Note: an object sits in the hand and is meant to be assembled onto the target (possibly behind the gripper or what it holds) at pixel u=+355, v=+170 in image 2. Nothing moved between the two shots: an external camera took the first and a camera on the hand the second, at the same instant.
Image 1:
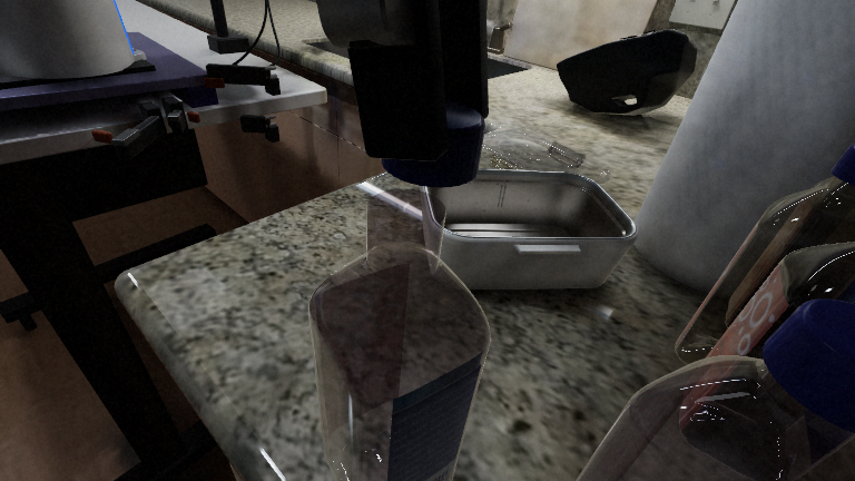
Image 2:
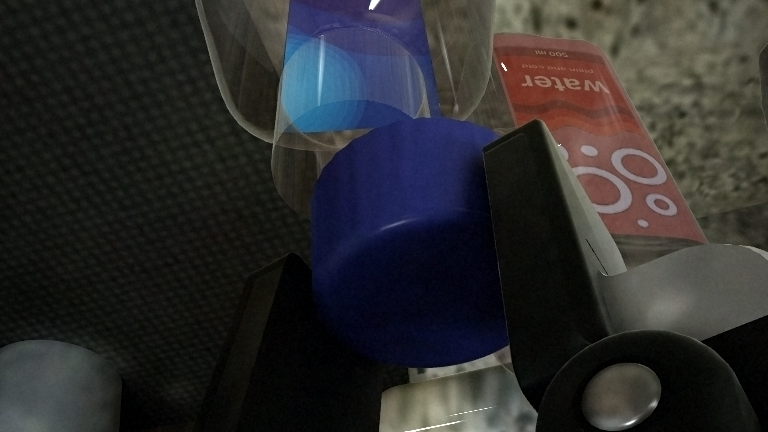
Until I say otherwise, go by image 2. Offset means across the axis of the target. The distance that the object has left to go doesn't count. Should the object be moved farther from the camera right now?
Yes
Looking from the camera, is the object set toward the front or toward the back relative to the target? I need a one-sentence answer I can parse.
It is set toward the front.
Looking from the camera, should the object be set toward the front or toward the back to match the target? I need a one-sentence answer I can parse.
It should be set toward the back.
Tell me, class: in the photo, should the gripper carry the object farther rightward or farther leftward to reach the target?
It should carry it farther leftward.
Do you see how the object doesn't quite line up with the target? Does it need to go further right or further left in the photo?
It needs to go further left.
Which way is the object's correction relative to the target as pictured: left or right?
Left
